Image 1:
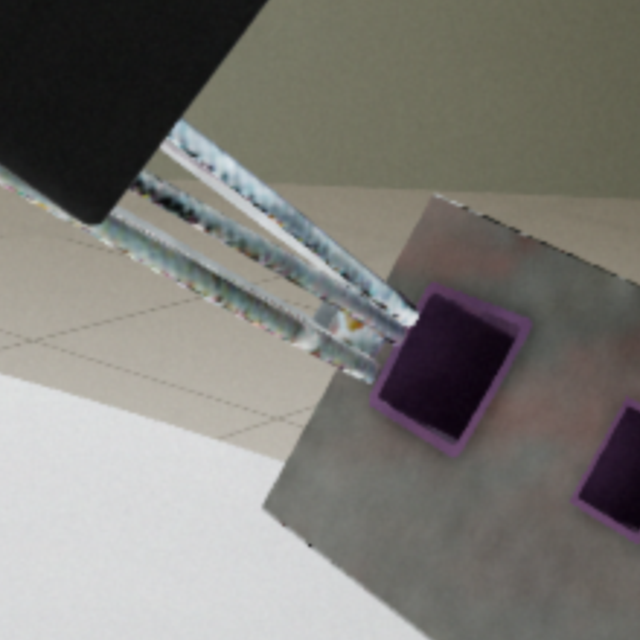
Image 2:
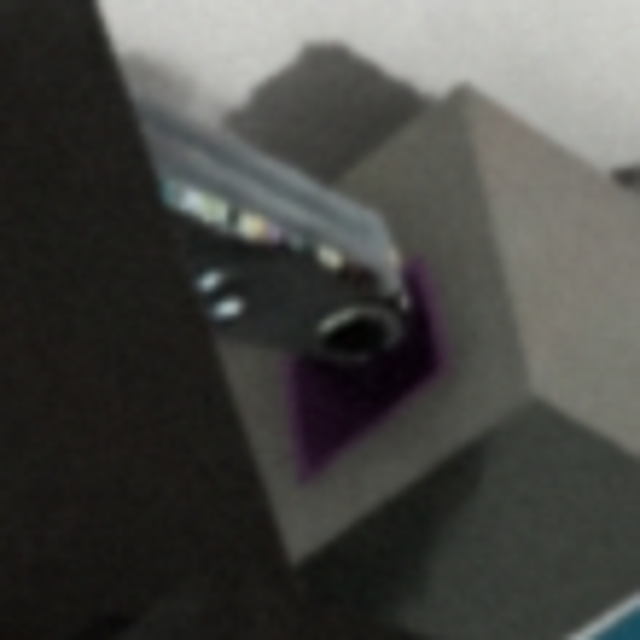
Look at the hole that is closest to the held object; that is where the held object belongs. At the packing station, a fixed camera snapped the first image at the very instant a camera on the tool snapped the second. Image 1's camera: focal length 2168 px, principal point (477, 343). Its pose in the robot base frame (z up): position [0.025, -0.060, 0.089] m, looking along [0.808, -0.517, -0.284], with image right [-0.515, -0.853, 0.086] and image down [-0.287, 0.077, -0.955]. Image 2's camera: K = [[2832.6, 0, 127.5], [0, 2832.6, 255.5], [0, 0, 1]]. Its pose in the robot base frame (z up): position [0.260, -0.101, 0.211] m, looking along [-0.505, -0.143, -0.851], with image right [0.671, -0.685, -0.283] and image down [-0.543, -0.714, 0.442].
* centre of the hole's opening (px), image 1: (446, 362)
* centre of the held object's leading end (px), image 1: (389, 340)
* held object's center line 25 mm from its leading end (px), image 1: (165, 193)
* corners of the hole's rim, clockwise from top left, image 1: (436, 283), (522, 328), (456, 447), (374, 396)
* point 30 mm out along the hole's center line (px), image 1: (145, 200)
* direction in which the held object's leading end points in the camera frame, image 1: [0.63, 0.43, 0.65]
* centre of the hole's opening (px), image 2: (362, 369)
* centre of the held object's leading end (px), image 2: (387, 310)
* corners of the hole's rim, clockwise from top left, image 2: (288, 361), (418, 264), (441, 375), (307, 473)
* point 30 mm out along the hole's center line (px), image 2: (45, 188)
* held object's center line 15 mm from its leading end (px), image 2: (225, 241)
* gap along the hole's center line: 2.5 mm
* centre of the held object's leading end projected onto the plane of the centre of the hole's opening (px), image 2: (411, 324)
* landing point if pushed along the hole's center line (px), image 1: (411, 352)

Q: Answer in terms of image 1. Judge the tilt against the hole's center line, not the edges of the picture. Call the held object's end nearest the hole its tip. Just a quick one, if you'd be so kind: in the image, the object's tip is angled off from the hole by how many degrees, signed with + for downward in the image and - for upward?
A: +4°

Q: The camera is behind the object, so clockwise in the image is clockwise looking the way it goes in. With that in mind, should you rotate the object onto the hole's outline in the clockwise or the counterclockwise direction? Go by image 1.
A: Rotate it in the counterclockwise direction.

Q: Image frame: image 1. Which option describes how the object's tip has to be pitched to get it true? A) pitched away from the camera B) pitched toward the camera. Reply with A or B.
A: B

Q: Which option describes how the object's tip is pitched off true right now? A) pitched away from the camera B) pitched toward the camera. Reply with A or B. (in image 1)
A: A

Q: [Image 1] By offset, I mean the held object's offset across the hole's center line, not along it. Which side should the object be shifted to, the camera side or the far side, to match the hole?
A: The camera side, 4.9 mm.

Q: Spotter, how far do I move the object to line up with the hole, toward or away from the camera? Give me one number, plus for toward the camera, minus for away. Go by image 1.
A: +4.9 mm

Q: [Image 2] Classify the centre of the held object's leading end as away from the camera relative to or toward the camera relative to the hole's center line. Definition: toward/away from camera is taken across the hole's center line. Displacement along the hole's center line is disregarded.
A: toward
